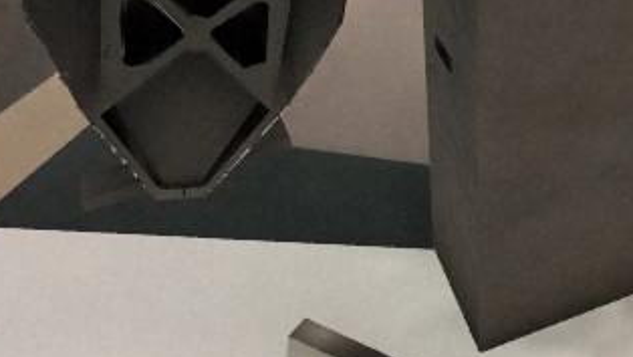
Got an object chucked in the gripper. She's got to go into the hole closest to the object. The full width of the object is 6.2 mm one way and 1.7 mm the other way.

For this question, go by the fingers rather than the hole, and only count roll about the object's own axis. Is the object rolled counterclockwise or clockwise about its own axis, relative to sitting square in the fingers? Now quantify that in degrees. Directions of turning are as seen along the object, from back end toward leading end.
6° counterclockwise

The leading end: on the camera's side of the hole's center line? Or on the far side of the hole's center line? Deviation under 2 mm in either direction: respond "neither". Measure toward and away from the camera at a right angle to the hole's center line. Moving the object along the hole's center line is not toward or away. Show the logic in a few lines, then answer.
Leading end at (287, 131), hole at (442, 52)
Gap along the axis ≈ 20.5 mm
Pushed straight in, it lands at (438, 97)
Its miss has a component of 12.9 px away from the camera
Scale that way ≈ 1.68 px/mm
Offset = 12.9 / 1.68 = 7.7 mm
So: far side

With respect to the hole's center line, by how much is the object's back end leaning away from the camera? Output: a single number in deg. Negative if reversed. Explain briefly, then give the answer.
If it were straight, the object would be seen about 87° from end-on
It's seen about 89° from end-on
Its back end leans 89 - 87 = 2° away from the camera, so its leading end points towards the camera
So: 2

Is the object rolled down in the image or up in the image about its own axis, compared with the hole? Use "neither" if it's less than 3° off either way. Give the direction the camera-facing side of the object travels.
up

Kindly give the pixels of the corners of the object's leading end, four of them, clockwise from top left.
(282, 115), (289, 136), (292, 147), (285, 126)

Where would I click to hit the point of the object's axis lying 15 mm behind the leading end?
(161, 170)
